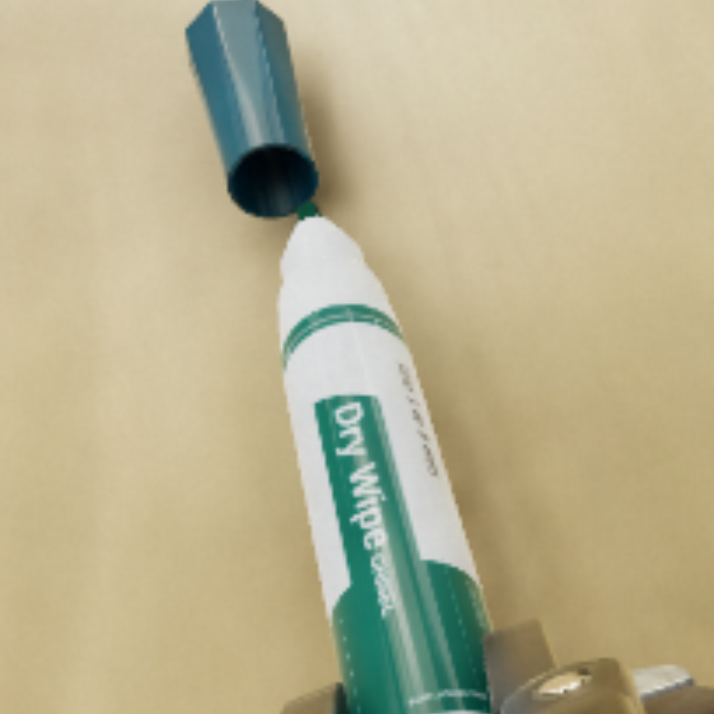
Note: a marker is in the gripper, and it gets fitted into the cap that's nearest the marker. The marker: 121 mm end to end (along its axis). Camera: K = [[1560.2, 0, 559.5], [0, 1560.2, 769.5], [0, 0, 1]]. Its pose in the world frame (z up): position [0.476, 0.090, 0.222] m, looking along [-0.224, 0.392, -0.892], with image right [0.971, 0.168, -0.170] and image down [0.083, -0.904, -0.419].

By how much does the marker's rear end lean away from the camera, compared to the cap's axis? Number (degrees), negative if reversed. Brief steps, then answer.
If it were straight, the marker would be seen about 41° from end-on
It's seen about 32° from end-on
Its rear end leans 41 - 32 = 9° towards the camera, so its leading end points away from the camera
=> -9
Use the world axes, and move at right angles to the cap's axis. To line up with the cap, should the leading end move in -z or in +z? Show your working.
Move right ≈ -4.3 mm, along [0.90, 0.42, -0.12]
Move away from the camera ≈ 1.6 mm, along [-0.10, -0.06, -0.99]
z: -4.3 × -0.12 + 1.6 × -0.99 = -1.1 mm
=> -z
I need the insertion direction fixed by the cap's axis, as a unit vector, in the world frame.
[-0.43, 0.90, -0.01]
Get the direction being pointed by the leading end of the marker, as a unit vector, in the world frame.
[-0.42, 0.89, -0.17]
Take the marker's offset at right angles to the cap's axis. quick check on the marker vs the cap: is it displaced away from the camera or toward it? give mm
toward the camera, 1.6 mm
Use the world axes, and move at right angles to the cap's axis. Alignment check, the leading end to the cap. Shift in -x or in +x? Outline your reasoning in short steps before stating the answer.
Move right ≈ -4.3 mm, along [0.90, 0.42, -0.12]
Move away from the camera ≈ 1.6 mm, along [-0.10, -0.06, -0.99]
x: -4.3 × 0.9 + 1.6 × -0.1 = -4.0 mm
=> -x
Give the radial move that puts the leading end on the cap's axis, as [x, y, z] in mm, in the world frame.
[-4.0, -1.9, -1.1]
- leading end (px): [310, 212]
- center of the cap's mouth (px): [273, 182]
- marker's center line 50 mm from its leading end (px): [360, 419]
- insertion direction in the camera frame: [-0.26, -0.85, 0.46]
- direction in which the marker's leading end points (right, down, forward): [-0.23, -0.77, 0.60]
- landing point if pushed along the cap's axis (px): [297, 167]
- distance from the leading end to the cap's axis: 4.6 mm
